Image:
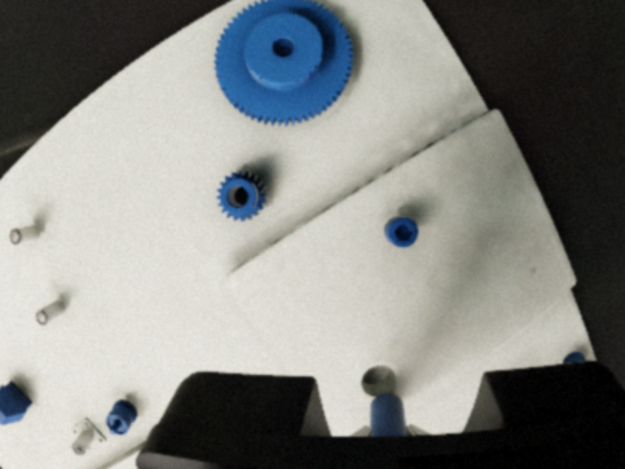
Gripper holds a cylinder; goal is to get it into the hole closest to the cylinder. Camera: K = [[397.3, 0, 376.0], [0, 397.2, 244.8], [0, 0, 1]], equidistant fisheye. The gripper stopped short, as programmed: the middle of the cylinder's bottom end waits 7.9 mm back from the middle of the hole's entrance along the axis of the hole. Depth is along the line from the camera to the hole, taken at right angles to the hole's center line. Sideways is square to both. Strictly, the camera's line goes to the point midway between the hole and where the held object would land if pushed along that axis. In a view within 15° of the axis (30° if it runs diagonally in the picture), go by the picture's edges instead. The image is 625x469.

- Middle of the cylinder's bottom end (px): [387, 406]
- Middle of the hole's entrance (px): [379, 381]
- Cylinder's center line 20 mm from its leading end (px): [388, 430]
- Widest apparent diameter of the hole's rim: 36 px
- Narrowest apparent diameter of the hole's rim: 30 px
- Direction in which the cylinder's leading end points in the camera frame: [0.00, -0.14, 0.99]
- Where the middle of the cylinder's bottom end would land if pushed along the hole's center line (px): [383, 398]
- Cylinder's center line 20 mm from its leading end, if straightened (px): [398, 429]
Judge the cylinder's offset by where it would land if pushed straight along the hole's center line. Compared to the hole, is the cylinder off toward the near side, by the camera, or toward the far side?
Toward the far side, 9.9 mm.
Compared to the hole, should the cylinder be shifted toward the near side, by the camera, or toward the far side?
Toward the near side, 9.9 mm.
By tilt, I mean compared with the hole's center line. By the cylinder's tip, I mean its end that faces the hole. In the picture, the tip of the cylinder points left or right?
right
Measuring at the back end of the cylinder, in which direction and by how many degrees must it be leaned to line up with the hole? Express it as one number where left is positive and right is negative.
-12°
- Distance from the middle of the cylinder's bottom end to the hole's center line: 10.1 mm
